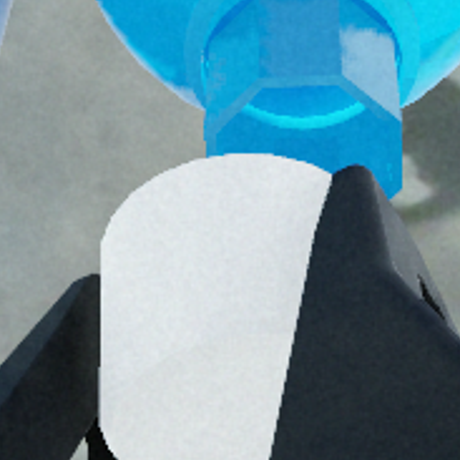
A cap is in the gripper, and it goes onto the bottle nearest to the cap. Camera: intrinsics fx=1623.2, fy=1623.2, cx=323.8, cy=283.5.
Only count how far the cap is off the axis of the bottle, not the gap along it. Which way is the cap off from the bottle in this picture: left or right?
left
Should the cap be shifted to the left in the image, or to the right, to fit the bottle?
It should be shifted to the right.
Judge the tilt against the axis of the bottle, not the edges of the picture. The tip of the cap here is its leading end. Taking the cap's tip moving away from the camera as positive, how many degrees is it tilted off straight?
-8°
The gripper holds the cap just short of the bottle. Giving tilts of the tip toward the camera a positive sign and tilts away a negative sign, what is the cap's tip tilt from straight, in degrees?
+8°
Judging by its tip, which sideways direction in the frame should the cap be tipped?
Right
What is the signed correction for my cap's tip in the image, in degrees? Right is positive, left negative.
4°
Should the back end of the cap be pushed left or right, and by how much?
Left, 4°
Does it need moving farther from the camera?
Yes.
